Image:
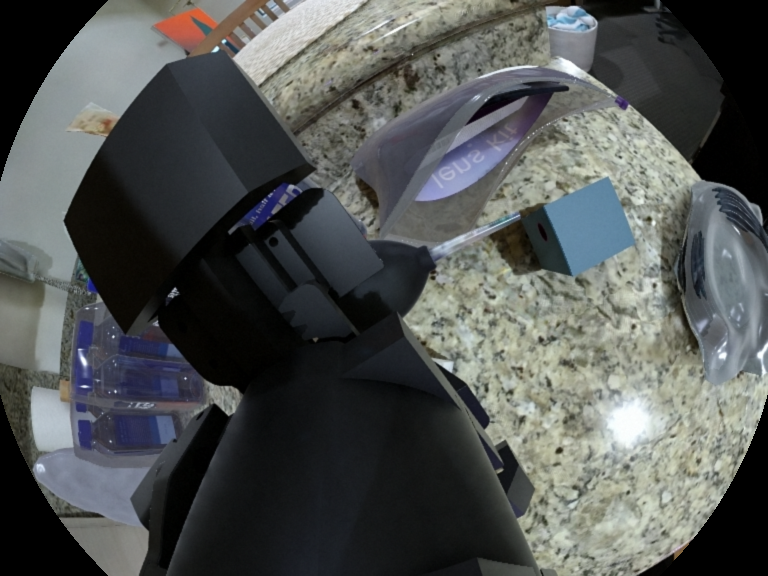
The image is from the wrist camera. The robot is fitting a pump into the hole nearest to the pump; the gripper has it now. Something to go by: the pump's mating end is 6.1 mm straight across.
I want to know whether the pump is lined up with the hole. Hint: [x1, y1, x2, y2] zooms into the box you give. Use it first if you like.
[440, 160, 560, 280]
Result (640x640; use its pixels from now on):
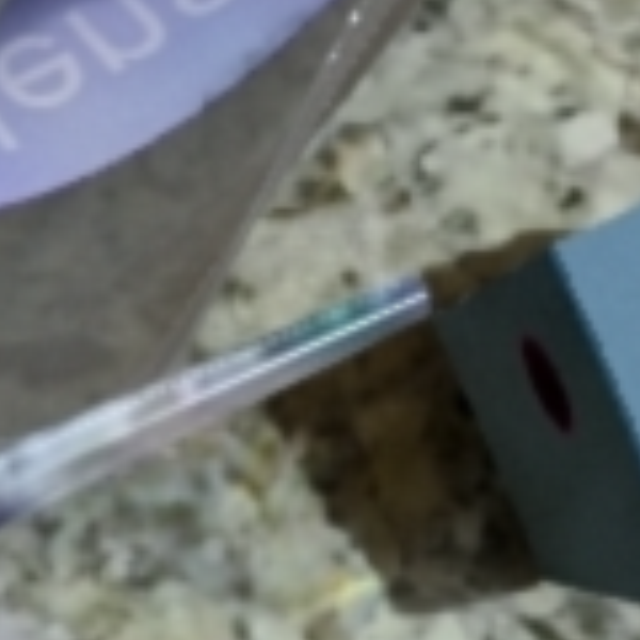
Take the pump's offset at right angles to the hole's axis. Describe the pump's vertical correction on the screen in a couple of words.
Move it down
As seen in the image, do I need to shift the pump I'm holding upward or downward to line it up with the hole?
downward
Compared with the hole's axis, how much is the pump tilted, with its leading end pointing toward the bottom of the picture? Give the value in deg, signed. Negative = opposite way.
0
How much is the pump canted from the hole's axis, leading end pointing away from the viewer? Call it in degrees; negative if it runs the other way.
+1
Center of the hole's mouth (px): (546, 384)
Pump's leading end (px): (428, 290)
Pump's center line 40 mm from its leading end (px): (87, 452)
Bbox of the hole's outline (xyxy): [522, 337, 571, 431]
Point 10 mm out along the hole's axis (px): (467, 422)
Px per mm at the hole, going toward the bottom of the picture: 9.6
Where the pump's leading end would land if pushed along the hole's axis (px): (495, 259)
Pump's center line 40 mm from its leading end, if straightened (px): (86, 450)
